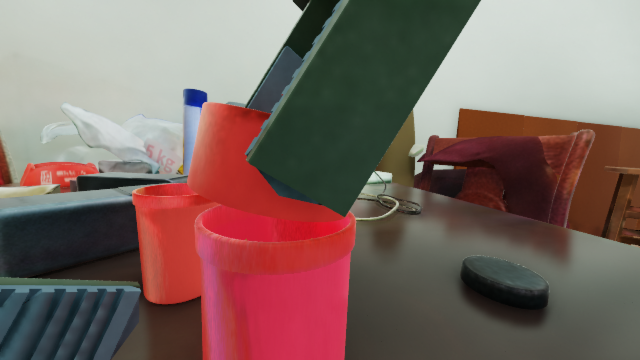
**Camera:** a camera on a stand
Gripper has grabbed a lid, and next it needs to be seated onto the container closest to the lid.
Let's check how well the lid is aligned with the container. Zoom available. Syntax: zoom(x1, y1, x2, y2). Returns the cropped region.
zoom(120, 50, 420, 350)
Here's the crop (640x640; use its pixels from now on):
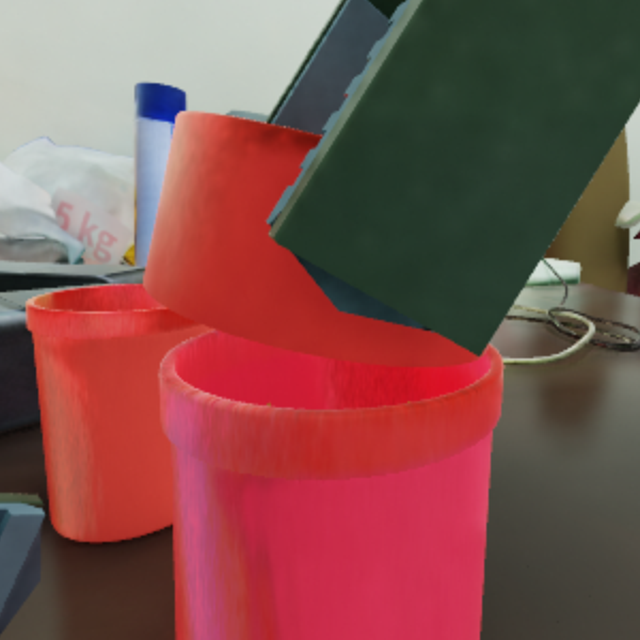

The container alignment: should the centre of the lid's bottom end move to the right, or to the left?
right

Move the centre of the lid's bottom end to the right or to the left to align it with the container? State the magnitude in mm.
right, 2 mm

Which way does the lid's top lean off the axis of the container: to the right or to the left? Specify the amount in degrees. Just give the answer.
right, 11 deg

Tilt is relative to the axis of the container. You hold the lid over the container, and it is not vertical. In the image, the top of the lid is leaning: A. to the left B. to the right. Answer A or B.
B

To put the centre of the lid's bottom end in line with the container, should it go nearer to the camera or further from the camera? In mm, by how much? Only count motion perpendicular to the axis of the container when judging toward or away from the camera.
nearer, 5 mm

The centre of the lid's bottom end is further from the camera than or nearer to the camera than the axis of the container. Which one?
further
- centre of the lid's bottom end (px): (328, 305)
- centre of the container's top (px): (342, 348)
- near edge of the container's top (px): (344, 415)
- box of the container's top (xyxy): [159, 313, 502, 414]
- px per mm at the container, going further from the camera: 1.9
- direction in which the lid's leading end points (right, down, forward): [-0.24, 0.96, 0.12]
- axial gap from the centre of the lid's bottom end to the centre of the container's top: 5 mm
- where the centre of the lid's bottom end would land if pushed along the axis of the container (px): (328, 338)
